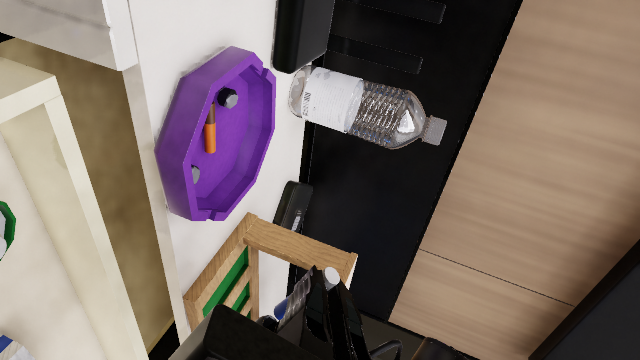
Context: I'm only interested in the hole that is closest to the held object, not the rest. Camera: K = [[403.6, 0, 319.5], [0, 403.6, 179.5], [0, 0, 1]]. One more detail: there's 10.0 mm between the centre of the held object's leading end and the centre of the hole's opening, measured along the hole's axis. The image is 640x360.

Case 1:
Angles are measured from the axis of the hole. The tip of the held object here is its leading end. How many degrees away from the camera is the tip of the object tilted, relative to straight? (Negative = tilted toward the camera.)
9°

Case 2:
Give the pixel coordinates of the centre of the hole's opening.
[271, 326]

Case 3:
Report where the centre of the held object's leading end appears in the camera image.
[279, 313]

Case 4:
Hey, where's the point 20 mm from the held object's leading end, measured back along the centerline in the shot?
[302, 297]

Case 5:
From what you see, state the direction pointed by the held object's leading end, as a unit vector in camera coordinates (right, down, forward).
[-0.60, 0.58, 0.56]

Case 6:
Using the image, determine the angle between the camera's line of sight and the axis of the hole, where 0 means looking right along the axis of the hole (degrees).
47

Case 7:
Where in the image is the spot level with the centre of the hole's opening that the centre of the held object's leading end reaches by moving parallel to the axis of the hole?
[267, 321]
